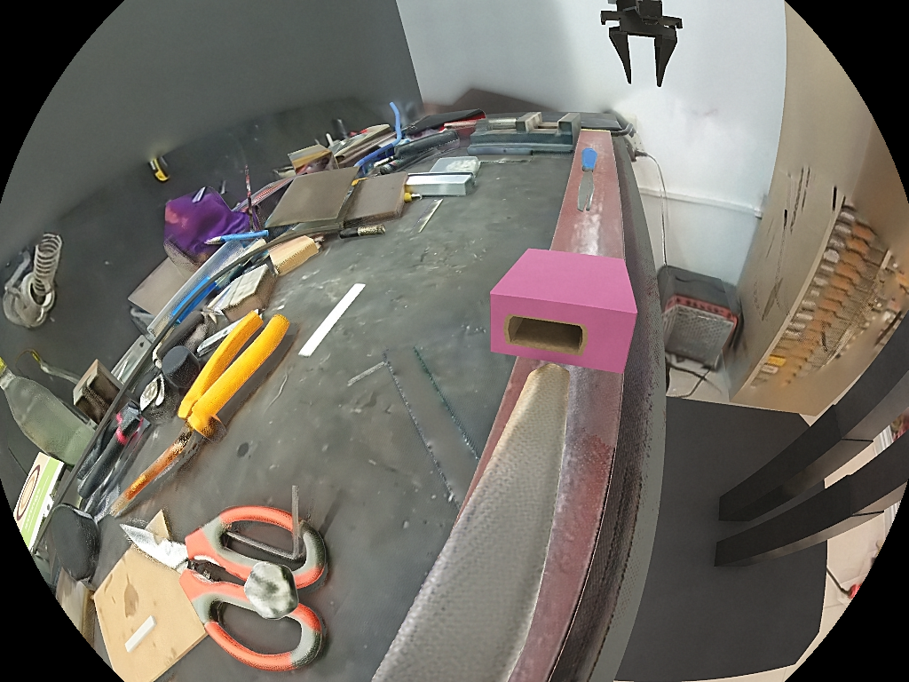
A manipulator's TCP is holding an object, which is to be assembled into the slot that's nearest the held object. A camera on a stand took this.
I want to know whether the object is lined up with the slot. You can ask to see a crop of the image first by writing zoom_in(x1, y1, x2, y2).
zoom_in(450, 280, 710, 540)
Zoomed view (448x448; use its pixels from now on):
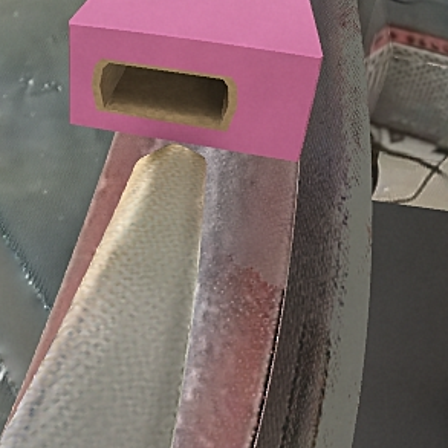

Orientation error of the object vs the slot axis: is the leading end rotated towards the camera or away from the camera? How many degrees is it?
towards, 1 deg

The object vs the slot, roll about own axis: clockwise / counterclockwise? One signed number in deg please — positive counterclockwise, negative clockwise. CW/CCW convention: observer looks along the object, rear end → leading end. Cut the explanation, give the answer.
0

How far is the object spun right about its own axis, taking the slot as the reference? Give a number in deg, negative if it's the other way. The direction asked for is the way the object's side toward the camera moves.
0

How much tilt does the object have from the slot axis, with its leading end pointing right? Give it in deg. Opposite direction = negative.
-1

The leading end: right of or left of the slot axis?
right

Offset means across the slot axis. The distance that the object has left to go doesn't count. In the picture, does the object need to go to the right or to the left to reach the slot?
It needs to go to the left.

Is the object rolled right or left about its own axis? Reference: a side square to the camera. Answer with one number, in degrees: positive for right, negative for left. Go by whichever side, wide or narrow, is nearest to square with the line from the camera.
-5

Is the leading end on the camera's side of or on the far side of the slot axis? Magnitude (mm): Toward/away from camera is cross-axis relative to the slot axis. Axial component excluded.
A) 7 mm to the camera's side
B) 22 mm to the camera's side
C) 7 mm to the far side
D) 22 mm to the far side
C
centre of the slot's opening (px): (163, 94)
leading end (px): (181, 147)
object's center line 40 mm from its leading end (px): (115, 368)
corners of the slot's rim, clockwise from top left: (100, 61), (231, 80), (224, 128), (99, 107)
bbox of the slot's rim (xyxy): [99, 61, 231, 128]
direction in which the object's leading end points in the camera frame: [0.39, -0.49, 0.78]
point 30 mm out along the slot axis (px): (113, 225)
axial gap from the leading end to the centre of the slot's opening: 2 mm
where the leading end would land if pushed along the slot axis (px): (182, 141)
